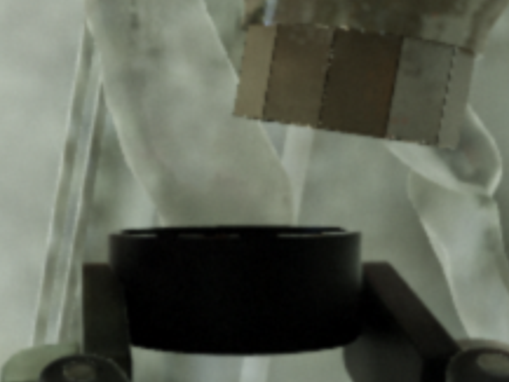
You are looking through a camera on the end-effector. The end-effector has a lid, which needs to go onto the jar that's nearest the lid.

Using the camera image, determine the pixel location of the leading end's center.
(231, 230)
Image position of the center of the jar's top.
(340, 132)
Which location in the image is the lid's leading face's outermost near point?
(221, 237)
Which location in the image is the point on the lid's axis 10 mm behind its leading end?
(232, 286)
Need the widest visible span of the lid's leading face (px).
254
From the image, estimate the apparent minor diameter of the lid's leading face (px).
12
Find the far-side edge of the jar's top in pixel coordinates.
(335, 132)
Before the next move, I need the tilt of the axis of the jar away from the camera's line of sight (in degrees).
90
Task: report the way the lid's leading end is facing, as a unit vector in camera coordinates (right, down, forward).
[-0.02, -1.00, -0.01]
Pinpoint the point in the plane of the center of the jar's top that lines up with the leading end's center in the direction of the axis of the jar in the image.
(251, 118)
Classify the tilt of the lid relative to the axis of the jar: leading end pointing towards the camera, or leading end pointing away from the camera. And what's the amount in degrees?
4° away
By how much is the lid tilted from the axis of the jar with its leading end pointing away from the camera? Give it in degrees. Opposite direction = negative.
4
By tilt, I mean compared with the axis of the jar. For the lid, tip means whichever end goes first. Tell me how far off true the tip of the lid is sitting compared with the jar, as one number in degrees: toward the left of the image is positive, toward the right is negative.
11°
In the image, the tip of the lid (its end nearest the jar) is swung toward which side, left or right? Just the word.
left
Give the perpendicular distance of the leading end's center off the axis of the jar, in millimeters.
16.2
